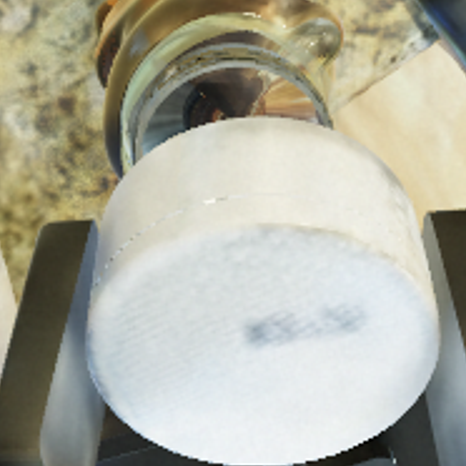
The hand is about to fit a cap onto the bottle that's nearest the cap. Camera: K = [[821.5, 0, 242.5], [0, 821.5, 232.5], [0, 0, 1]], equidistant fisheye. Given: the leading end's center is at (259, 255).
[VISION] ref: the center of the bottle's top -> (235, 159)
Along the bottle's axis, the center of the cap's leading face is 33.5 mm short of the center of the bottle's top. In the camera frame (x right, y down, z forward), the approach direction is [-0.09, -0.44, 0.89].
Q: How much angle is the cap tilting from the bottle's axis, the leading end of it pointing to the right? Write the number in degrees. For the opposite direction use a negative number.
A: 7
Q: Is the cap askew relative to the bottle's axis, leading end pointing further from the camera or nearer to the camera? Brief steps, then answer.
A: If it were straight, the cap would be seen about 28° from end-on
It's seen about 39° from end-on
Its tail end leans 39 - 28 = 11° further from the camera, so its leading end points nearer to the camera
Answer: Nearer
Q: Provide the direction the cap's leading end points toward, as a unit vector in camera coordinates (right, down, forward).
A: [-0.01, -0.61, 0.79]
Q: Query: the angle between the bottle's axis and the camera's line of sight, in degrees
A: 21
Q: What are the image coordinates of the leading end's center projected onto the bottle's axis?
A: (258, 253)
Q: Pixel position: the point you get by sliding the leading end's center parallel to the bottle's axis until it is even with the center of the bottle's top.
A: (236, 161)
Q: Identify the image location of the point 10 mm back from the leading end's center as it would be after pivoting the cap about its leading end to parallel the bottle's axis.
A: (268, 294)
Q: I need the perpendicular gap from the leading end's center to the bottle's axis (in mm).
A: 0.3
